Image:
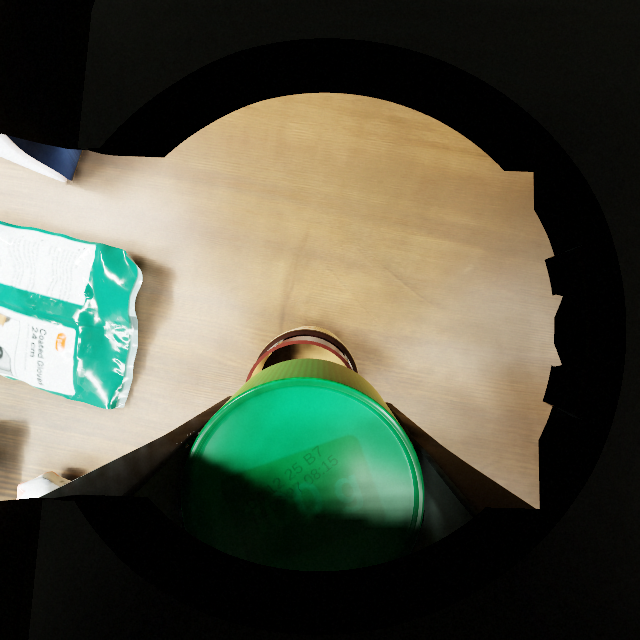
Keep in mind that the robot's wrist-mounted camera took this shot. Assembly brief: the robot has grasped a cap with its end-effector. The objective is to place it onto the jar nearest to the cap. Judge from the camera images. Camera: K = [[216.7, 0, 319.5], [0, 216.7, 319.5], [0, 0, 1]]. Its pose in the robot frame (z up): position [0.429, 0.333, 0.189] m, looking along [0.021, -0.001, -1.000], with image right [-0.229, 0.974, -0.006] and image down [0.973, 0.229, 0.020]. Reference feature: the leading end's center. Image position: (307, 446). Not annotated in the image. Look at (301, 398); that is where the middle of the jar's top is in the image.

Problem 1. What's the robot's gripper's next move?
Move the cap 5.9 mm to the left and 7.2 mm nearer to the camera. Then slide it straight on.
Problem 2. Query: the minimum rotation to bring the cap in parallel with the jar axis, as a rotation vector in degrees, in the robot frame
[0, 0, 0]
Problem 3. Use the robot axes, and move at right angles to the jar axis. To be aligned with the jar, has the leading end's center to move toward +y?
no
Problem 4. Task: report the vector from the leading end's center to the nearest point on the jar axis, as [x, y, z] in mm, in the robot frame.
[-6.8, -6.4, 0.0]
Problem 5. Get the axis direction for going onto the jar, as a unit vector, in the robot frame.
[0.00, 0.00, -1.00]
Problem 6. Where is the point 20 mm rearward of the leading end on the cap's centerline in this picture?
(303, 488)
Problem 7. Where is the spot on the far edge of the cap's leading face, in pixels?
(293, 531)
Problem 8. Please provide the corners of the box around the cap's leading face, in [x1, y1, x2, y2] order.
[218, 358, 396, 532]
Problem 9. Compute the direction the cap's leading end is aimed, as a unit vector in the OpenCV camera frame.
[0.00, -0.03, 1.00]
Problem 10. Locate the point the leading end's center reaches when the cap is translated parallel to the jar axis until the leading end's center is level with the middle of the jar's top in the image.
(310, 414)
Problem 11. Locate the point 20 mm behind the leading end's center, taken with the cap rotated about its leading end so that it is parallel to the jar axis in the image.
(303, 487)
